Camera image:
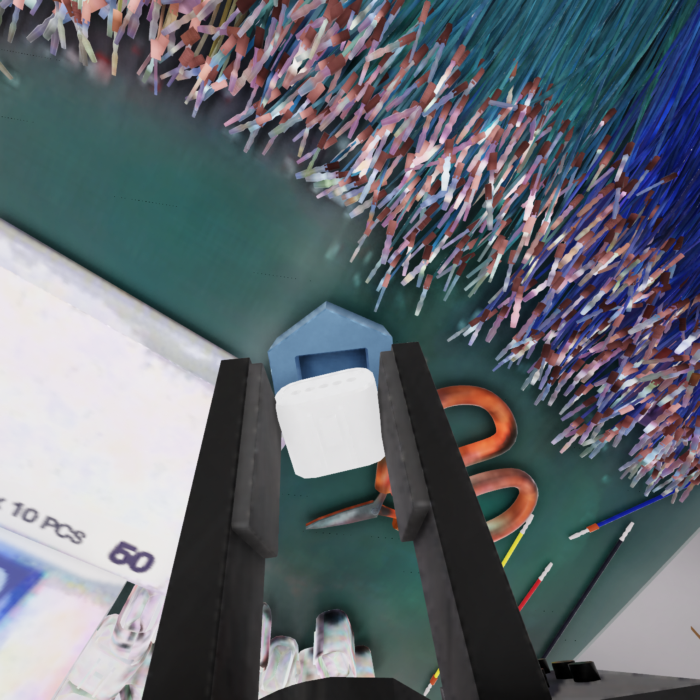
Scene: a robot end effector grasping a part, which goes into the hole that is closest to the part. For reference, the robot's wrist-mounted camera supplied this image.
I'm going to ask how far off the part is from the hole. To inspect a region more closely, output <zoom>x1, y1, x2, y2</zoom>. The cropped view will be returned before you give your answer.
<zoom>230, 290, 400, 460</zoom>
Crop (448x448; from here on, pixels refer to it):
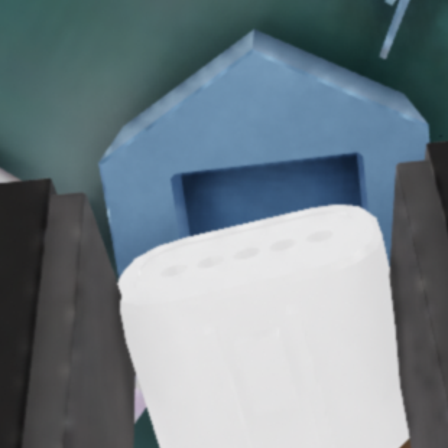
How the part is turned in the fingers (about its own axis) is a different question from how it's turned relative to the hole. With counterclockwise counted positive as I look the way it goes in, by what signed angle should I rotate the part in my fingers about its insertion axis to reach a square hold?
-8.3°
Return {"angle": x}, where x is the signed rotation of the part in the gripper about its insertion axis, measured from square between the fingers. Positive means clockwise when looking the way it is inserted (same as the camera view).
{"angle": -8.3}
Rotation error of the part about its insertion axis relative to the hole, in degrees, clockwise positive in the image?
-6.9
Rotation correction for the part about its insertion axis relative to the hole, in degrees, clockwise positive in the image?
+6.9
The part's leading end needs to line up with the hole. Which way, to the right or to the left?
right
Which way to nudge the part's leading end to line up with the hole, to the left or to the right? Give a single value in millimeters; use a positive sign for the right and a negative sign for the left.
1.0
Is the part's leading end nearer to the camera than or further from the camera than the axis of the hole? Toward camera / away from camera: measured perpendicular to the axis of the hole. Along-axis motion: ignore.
nearer
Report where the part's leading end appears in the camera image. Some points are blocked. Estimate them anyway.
(270, 306)
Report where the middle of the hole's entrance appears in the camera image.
(275, 234)
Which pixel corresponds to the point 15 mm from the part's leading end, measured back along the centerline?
(271, 366)
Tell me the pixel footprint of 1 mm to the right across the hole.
6.3
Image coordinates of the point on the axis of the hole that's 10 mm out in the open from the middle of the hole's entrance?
(276, 256)
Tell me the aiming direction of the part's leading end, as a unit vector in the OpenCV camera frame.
[-0.06, -0.27, 0.96]
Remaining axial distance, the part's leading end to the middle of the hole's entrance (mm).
33.0 mm
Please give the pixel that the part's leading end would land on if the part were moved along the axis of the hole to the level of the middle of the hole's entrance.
(269, 220)
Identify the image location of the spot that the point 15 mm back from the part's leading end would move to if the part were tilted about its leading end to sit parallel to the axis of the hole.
(270, 364)
